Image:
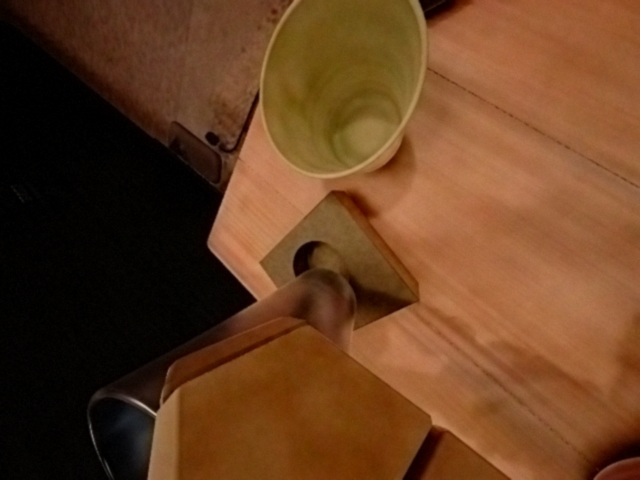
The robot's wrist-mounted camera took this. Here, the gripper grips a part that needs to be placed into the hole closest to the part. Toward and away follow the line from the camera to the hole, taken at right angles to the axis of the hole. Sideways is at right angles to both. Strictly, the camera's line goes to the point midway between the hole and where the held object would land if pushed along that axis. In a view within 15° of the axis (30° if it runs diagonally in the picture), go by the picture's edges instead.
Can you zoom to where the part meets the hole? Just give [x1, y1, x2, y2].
[230, 160, 430, 360]
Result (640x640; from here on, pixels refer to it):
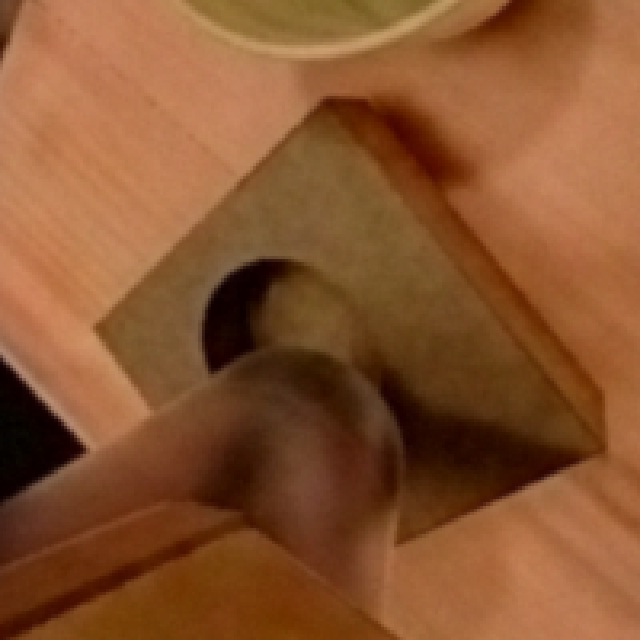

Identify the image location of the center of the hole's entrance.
[285, 355]

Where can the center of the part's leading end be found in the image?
[303, 438]

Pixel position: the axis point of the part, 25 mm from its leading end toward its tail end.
[262, 502]

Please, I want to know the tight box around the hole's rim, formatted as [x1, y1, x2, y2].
[201, 258, 380, 446]

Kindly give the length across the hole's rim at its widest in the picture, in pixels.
201 px

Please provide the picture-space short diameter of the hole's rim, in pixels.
165 px

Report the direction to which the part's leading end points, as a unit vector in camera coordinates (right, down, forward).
[0.35, -0.23, 0.91]

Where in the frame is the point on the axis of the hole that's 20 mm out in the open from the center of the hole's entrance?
[252, 384]

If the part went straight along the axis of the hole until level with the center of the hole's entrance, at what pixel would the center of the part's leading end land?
[343, 390]
